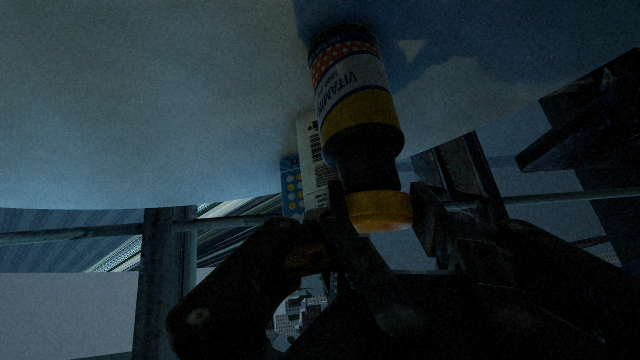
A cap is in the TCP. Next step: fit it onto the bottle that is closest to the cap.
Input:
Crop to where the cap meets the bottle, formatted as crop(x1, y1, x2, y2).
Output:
crop(320, 130, 450, 260)
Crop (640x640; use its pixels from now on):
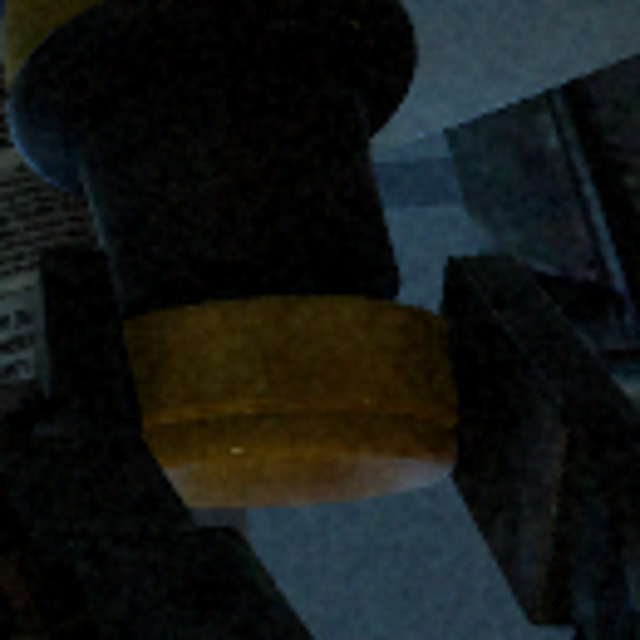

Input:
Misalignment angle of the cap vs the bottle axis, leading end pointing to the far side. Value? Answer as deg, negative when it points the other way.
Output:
-5.7

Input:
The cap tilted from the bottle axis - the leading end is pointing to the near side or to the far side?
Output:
near side

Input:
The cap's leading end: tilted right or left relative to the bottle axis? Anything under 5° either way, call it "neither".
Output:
right

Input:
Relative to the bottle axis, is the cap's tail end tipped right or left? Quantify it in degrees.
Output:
6.8° left

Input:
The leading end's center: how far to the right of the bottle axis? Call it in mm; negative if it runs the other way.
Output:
0

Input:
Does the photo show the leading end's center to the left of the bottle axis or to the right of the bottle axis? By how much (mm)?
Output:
0 mm
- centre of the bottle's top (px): x=257, y=312
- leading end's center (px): x=260, y=344
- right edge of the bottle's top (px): x=403, y=284
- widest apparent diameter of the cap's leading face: 373 px
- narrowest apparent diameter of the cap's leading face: 85 px
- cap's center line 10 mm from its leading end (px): x=267, y=435
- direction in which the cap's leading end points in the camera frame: [-0.03, -0.96, 0.29]
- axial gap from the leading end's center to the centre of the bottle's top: 4 mm
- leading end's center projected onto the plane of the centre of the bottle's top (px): x=254, y=313
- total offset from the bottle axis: 0 mm
